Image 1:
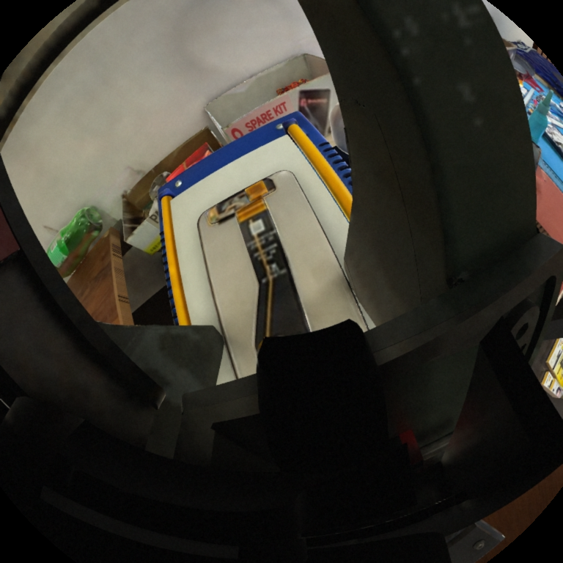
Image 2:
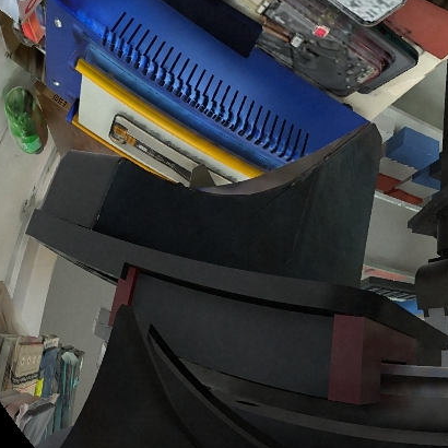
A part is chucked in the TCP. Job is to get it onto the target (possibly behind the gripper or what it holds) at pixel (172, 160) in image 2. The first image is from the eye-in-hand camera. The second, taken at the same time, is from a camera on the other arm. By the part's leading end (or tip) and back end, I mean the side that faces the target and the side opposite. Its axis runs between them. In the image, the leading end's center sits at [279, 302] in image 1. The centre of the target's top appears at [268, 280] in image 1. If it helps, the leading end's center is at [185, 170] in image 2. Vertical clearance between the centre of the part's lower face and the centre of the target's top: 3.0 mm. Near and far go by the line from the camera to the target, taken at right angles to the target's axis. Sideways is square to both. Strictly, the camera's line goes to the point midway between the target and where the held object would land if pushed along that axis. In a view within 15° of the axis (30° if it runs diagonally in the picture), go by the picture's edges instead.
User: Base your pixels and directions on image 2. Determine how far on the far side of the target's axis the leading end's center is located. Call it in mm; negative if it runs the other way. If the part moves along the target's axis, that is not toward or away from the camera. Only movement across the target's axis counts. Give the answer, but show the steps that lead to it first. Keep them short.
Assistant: Image 2: leading end at [185, 170], target at [172, 160]
Image 1: leading end at [279, 302], target at [268, 280]
Let g be the gap along the axis, d the offset away from image 2's camera, and s the offset to the right in image 2
s ≈ 15.2 mm
In image 2 it looks 2.8 mm out along the axis: 0.94 g + 0.34 d - 0.01 s = 2.8
In image 1 it looks 5.4 mm across the axis (down is positive): 0.94 d + 0.35 s = 5.4
Solving: g = 3.1 mm, d = 0.1 mm
So: 0.1

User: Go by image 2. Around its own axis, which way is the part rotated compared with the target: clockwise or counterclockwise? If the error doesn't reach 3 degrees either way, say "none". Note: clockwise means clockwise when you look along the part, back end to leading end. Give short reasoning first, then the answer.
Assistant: Across its leading end, its midline runs from [111, 124] to [257, 207]
Matched to the target, that would run from [111, 125] to [257, 206]
So it's rolled about 1° clockwise
So: none

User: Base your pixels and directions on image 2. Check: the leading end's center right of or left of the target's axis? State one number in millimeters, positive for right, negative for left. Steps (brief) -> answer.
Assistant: Leading end at [185, 170], target at [172, 160]
Gap along the axis ≈ 3.0 mm
Pushed straight on, it lands at [186, 167]
Its miss has a component of 15.9 px right
Scale that way ≈ 1.04 px/mm
Offset = 15.9 / 1.04 = 15.3 mm
So: 15.3

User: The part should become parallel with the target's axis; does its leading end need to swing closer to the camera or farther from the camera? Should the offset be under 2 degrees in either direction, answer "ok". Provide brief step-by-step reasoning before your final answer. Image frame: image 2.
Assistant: If it were straight, the part would be seen about 71° from end-on
It's seen about 72° from end-on
Its back end leans 72 - 71 = 1° farther from the camera, so its leading end points closer to the camera
So: ok

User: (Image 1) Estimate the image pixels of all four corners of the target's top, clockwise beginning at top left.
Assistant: [167, 198], [291, 130], [444, 416], [242, 480]

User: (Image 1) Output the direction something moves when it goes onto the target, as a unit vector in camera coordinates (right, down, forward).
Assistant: [0.28, 0.26, 0.92]

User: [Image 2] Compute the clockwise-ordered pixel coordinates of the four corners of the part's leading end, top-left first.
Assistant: [116, 110], [273, 200], [242, 212], [107, 136]

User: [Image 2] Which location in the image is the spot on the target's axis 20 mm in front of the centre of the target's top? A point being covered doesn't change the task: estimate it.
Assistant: [164, 179]

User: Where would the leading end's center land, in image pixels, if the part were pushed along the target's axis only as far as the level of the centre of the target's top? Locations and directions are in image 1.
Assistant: [280, 303]
